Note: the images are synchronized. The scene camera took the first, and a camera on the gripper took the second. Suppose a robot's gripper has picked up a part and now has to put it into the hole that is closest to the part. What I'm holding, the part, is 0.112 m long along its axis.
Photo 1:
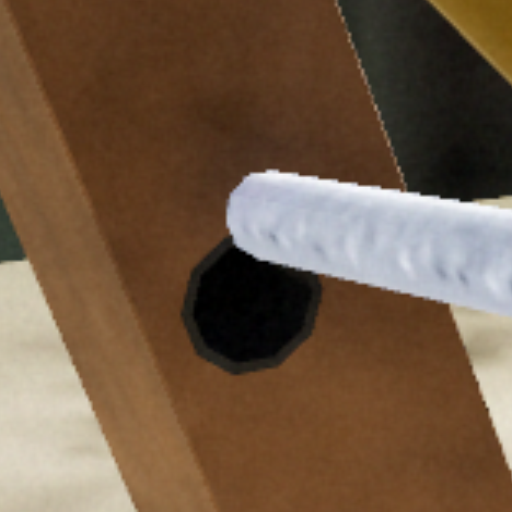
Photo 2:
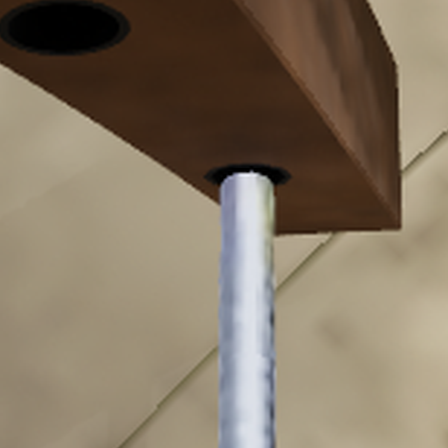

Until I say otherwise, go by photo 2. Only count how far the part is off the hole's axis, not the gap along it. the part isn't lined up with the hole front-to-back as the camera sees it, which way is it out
forward, toward the camera
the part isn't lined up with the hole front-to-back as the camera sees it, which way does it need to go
back, away from the camera
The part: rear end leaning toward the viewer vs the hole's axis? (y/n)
Yes
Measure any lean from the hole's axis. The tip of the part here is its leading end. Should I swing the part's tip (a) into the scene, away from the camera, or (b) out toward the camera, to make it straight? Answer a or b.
b
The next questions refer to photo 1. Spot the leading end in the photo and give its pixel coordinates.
(263, 214)
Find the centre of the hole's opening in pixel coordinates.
(252, 302)
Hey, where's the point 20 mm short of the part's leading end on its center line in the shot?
(377, 236)
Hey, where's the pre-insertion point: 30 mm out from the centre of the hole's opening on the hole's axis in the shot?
(431, 432)
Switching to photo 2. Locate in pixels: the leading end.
(246, 182)
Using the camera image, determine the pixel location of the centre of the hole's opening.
(248, 176)
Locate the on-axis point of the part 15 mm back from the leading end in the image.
(247, 298)
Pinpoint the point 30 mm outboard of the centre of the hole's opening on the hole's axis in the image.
(248, 409)
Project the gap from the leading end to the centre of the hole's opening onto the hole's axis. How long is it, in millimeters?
3.1 mm
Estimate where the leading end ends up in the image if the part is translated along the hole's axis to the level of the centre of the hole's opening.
(246, 157)
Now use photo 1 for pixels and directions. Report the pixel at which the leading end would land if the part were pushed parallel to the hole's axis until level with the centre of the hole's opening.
(246, 203)
